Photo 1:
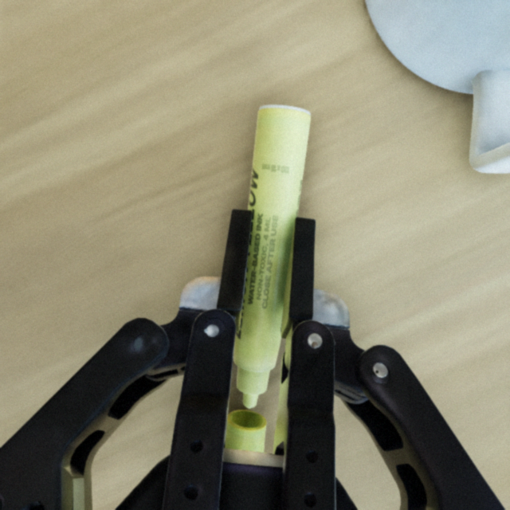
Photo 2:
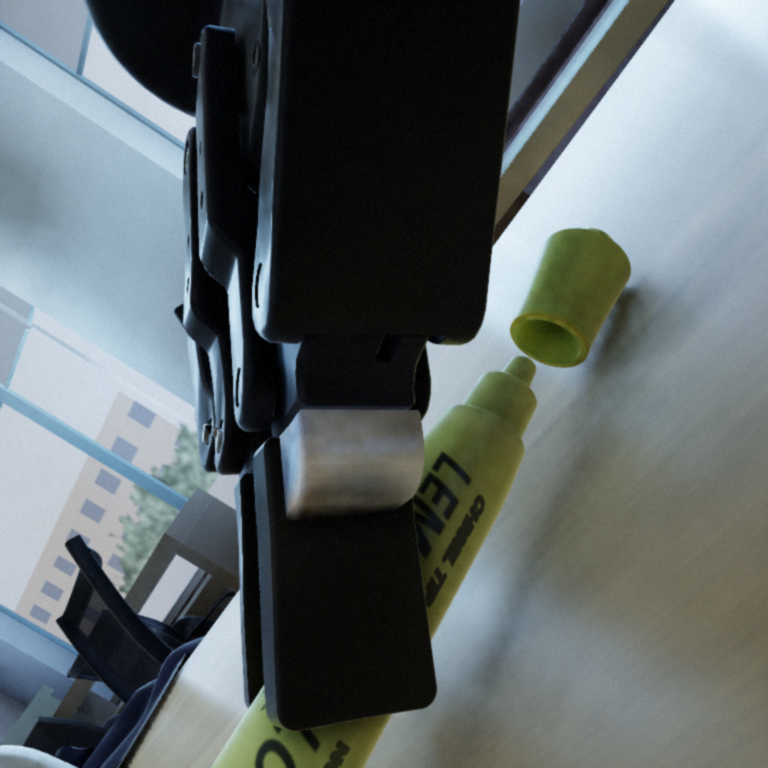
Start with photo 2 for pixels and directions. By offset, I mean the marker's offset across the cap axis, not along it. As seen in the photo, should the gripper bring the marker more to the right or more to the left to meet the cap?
It should bring it more to the right.
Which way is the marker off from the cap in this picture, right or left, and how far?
Left, 2.1 mm
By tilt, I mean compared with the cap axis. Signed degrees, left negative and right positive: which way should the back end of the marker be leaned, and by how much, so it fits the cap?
+4°
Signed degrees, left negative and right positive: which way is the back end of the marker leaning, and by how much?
-4°
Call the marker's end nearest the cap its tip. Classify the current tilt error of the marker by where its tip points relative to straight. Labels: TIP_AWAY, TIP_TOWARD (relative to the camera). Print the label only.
TIP_AWAY
